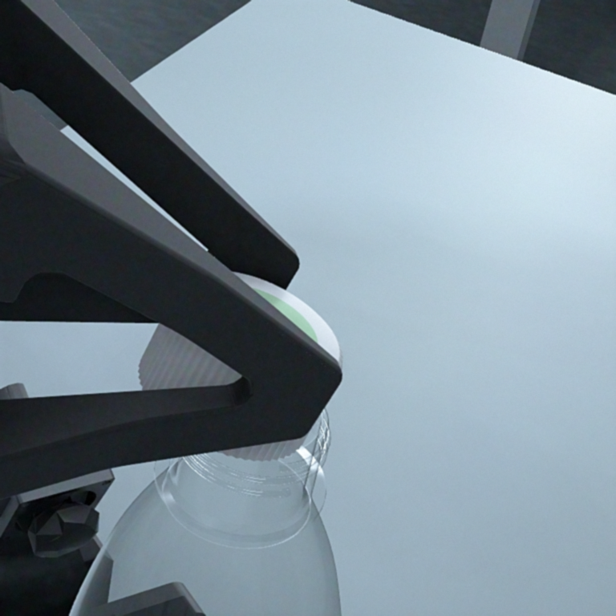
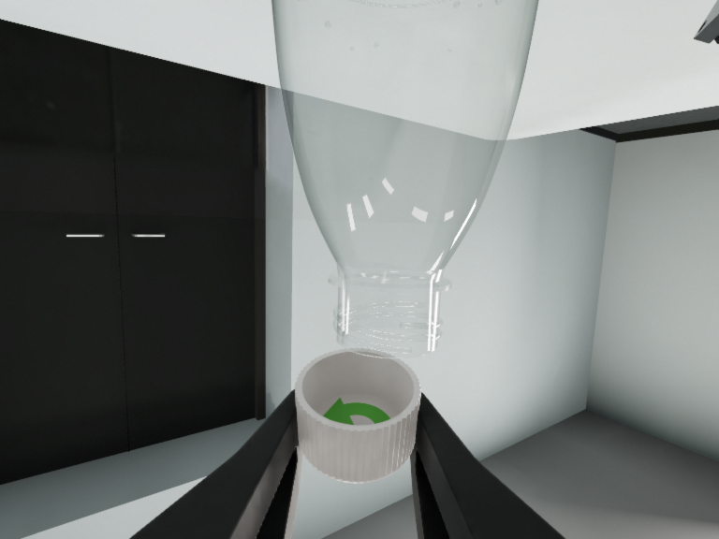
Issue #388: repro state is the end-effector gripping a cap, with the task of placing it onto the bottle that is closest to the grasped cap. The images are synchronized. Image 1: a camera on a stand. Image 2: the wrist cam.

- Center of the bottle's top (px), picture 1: [255, 409]
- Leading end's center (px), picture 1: [223, 398]
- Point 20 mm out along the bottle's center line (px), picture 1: [274, 320]
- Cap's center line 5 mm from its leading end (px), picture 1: [234, 376]
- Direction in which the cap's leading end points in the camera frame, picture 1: [-0.42, 0.78, 0.46]
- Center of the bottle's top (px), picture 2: [386, 341]
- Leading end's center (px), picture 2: [358, 383]
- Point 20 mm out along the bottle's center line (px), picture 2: [383, 410]
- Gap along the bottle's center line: 0.0084 m
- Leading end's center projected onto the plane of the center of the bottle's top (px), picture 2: [359, 351]
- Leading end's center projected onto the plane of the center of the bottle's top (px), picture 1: [216, 435]

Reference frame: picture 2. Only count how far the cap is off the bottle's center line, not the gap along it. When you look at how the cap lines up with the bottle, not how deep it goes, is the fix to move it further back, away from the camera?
Yes

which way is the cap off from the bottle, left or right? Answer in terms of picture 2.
left

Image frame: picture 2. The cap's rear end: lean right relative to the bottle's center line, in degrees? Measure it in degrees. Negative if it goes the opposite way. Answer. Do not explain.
-0.4

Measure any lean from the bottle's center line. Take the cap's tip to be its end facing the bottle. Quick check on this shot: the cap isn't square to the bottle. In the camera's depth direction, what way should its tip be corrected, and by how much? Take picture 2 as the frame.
Away from the camera, 14.5°

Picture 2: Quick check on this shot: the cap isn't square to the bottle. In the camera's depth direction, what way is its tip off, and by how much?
Toward the camera, 14.5°

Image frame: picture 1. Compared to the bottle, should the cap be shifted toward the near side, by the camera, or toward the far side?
Toward the far side, 9.6 mm.

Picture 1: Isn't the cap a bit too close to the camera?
Yes
